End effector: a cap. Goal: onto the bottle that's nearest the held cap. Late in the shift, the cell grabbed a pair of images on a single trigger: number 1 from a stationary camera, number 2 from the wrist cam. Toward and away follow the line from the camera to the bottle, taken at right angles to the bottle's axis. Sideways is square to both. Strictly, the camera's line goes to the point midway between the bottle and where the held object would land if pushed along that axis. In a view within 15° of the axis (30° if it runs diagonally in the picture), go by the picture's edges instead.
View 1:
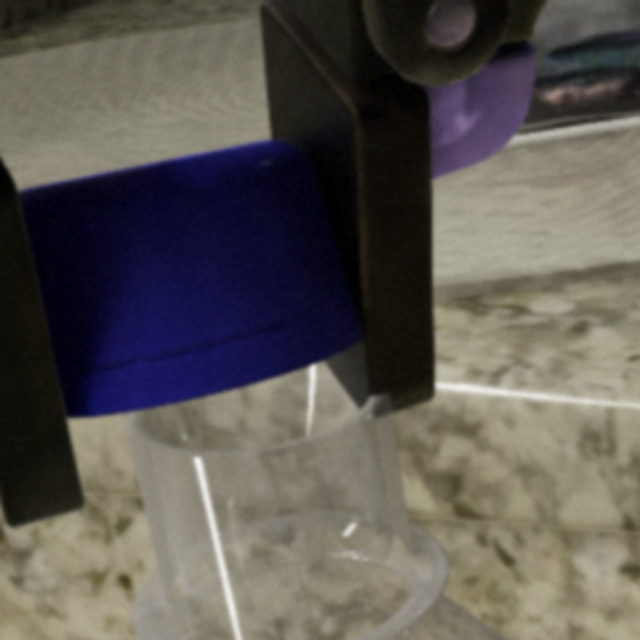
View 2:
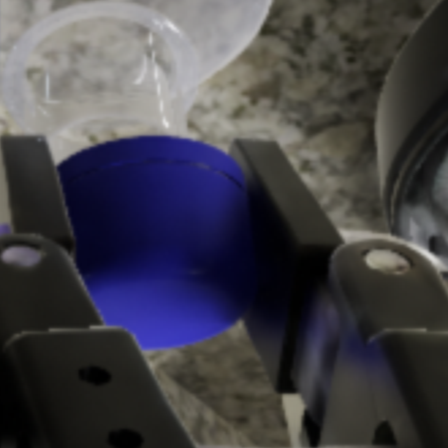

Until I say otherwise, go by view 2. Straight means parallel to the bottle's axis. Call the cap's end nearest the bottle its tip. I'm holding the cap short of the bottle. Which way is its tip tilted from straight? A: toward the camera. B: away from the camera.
A

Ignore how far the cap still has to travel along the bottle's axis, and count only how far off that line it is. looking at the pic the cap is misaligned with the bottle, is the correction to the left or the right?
to the left
